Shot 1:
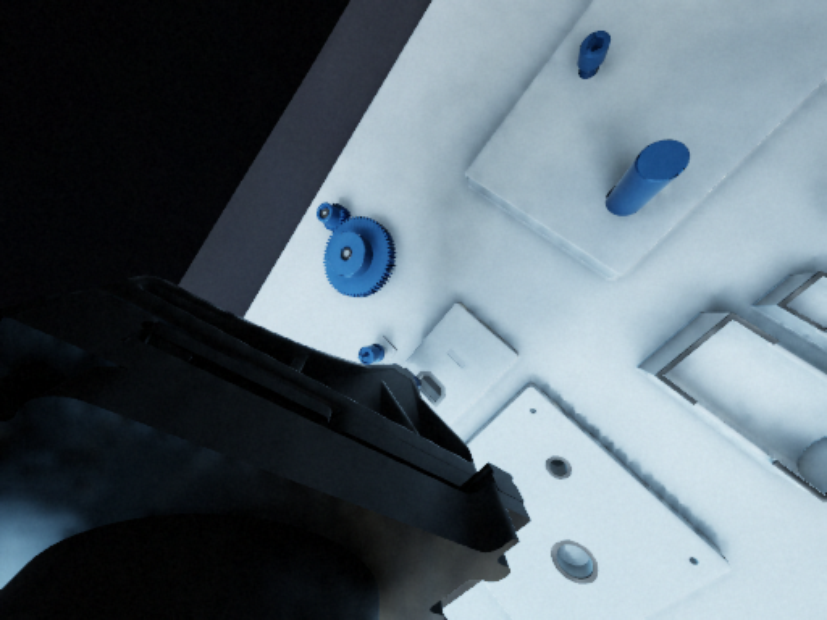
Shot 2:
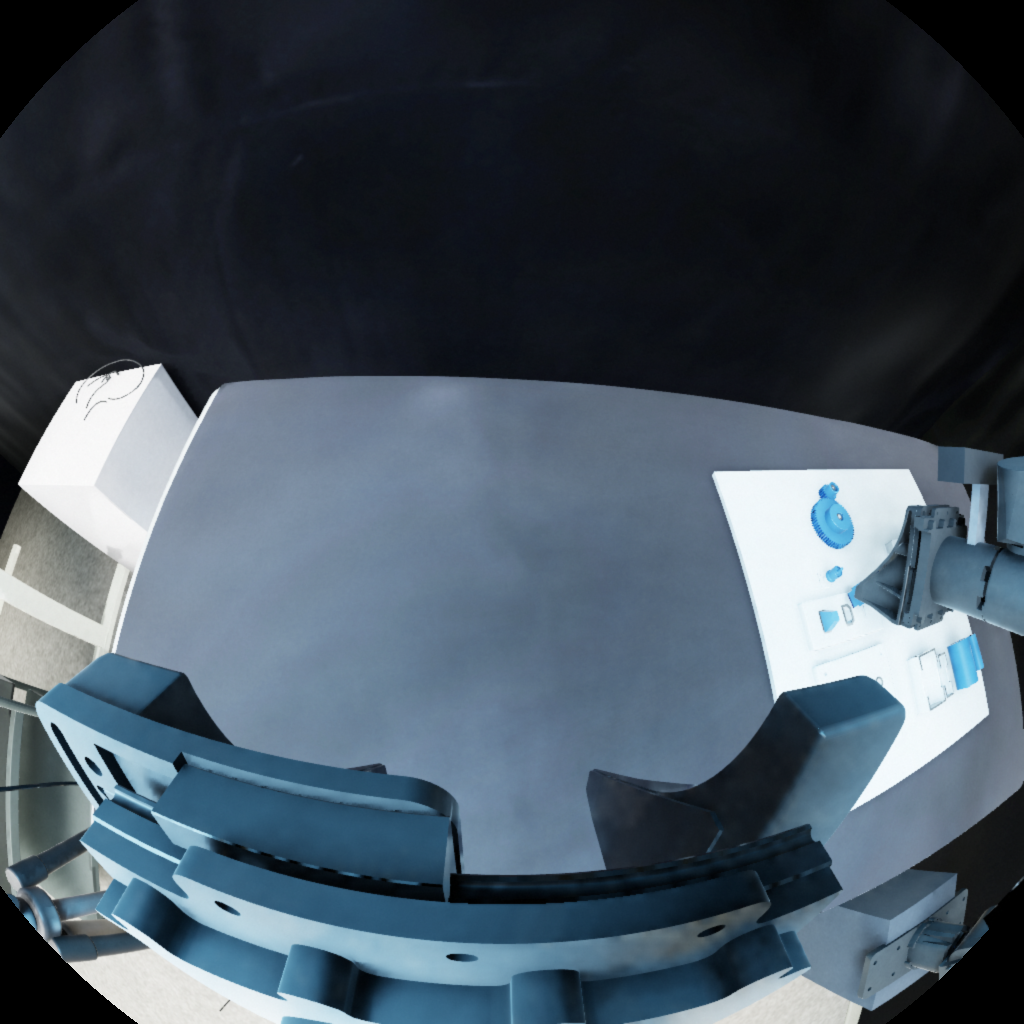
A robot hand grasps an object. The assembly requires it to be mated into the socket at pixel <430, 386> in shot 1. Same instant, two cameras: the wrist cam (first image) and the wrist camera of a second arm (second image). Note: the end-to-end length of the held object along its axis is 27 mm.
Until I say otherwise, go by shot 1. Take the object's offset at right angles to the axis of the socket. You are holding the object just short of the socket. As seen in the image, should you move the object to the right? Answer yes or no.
Yes
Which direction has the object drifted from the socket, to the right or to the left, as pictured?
It has drifted to the left.
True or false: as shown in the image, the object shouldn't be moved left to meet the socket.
True
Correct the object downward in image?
Yes
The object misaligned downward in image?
No
